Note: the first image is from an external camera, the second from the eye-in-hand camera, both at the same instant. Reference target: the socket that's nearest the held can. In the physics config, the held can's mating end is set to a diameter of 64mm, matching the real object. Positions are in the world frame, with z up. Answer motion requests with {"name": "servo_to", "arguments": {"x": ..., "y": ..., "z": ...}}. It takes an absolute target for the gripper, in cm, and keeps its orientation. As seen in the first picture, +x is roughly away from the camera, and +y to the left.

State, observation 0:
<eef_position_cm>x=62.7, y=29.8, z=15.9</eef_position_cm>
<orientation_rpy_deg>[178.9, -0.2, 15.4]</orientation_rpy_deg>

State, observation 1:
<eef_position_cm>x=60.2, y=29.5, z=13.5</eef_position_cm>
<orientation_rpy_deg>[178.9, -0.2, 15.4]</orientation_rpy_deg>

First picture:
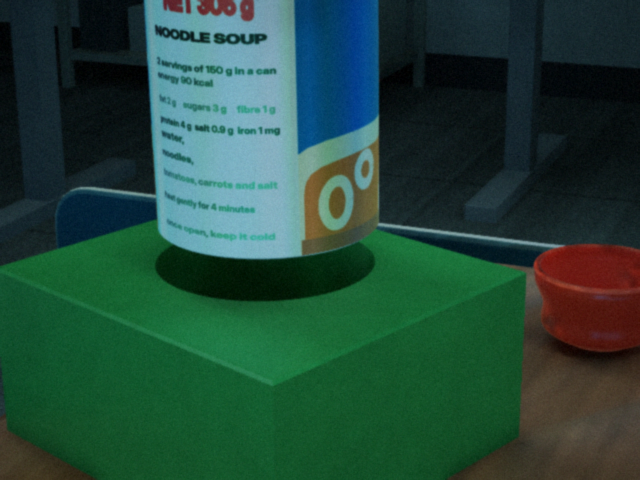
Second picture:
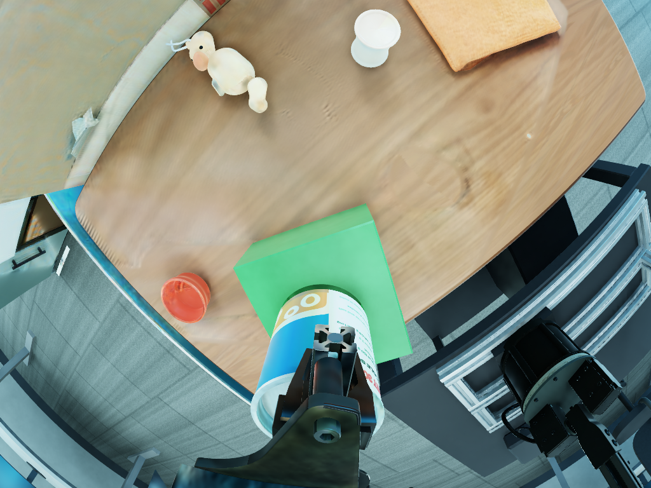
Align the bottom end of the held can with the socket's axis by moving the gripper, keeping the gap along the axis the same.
{"name": "servo_to", "arguments": {"x": 60.6, "y": 29.6, "z": 13.5}}

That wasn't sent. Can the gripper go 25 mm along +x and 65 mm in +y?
{"name": "servo_to", "arguments": {"x": 62.7, "y": 36.0, "z": 13.5}}
